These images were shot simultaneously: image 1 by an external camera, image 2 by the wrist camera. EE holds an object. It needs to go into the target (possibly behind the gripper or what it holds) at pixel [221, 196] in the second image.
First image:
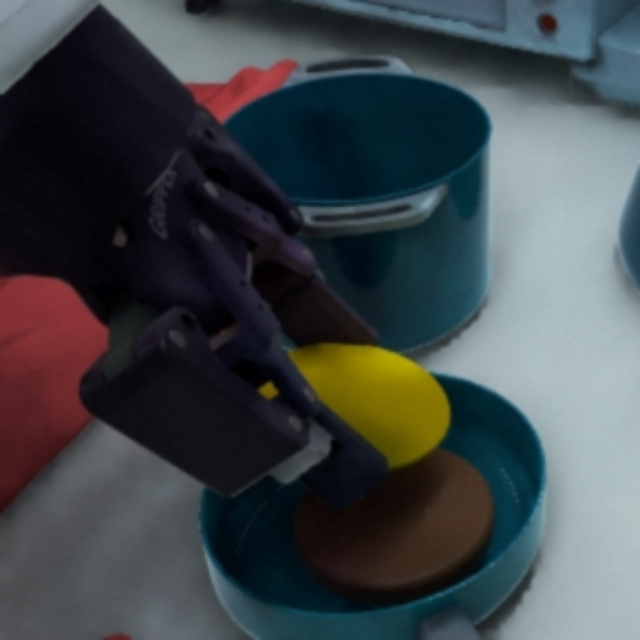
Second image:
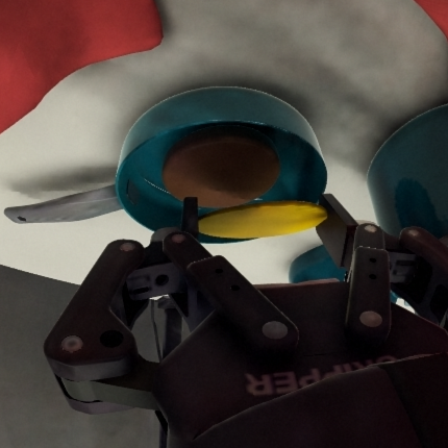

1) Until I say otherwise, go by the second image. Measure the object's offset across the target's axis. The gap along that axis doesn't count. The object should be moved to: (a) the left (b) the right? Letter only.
a

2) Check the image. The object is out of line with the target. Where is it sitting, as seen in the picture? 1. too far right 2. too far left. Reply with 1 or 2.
1

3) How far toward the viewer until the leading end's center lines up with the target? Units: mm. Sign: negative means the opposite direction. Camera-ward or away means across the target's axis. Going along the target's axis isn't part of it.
-3.9

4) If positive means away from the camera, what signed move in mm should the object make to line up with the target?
+3.9 mm

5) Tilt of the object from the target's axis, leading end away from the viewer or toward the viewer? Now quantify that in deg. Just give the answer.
15° toward

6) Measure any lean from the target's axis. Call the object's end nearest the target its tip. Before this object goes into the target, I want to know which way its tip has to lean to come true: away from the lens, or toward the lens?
Away from the lens

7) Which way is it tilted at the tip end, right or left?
right

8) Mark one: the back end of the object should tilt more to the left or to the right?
right

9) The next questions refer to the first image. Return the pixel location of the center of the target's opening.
[377, 480]

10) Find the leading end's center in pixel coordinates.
[351, 406]

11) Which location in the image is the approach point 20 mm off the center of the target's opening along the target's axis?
[373, 436]

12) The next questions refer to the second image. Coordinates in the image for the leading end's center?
[260, 220]

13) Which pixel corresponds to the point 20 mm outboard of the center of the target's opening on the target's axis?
[223, 230]

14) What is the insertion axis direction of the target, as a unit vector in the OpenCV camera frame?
[0.00, -0.80, 0.60]

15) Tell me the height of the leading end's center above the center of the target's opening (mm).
18.4

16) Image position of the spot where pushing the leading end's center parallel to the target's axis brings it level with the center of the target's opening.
[256, 189]

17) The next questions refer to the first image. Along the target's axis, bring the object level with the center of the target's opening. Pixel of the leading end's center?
[356, 447]

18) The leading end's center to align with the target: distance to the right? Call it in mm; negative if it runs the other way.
6.0

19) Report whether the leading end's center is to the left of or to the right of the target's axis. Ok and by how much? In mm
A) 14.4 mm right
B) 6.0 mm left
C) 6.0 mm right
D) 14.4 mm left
B
